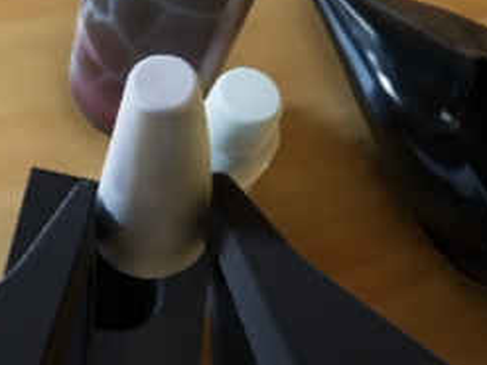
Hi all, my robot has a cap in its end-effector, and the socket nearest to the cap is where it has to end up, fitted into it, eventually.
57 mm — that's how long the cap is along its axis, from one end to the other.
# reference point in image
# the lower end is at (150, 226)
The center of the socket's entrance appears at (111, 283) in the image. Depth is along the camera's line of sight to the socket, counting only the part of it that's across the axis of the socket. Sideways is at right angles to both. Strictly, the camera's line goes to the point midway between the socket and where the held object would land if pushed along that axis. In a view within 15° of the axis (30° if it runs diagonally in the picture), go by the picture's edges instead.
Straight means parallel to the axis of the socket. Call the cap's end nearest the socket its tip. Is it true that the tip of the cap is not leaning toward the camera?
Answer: Yes
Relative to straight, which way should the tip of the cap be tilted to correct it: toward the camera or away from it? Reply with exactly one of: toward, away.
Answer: toward
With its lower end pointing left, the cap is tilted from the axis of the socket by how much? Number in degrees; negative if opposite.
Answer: -7
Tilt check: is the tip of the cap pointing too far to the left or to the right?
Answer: right
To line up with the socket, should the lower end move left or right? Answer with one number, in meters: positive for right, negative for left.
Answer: -0.002
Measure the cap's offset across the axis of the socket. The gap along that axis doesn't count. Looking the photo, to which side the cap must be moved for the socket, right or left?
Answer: Left
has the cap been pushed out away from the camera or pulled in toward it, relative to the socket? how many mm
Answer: pushed out away from the camera, 6 mm
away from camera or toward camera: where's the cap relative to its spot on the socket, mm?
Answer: away from camera, 6 mm
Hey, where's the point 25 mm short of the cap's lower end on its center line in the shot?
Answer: (154, 179)
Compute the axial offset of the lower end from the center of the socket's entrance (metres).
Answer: 0.023
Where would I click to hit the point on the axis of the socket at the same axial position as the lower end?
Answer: (129, 246)
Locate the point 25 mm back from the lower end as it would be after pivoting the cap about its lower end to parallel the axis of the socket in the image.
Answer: (180, 166)
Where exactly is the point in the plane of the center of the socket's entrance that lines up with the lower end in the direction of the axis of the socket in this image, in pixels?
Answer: (130, 265)
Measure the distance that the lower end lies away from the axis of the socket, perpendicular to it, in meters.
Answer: 0.006
